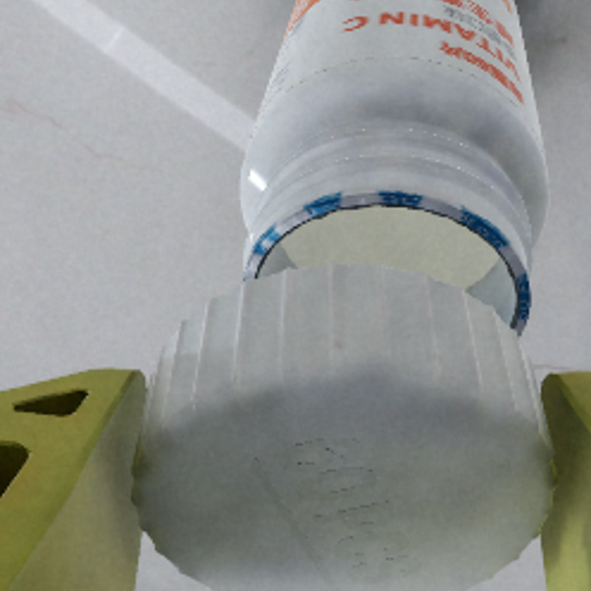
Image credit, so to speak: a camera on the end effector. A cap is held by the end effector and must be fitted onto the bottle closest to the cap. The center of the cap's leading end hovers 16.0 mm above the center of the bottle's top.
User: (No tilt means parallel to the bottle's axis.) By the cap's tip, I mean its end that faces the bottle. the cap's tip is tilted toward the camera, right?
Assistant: no

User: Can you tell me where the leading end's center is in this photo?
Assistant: [342, 411]

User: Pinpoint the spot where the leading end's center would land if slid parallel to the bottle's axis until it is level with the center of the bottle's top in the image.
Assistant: [355, 311]

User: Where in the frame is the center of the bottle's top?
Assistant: [385, 309]

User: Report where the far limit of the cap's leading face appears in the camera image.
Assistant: [332, 523]

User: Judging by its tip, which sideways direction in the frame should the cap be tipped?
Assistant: Right

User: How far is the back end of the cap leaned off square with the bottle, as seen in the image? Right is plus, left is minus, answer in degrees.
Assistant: 6°

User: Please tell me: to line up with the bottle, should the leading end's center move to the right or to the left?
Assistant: Right

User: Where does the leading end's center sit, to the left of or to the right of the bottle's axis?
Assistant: Left

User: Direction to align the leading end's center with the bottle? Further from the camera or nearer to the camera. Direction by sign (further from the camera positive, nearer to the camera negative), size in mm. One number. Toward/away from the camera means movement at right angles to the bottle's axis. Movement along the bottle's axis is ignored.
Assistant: -0.8

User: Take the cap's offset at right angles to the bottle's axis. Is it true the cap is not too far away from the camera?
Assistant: No

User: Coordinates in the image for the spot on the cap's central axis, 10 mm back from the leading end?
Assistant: [344, 480]
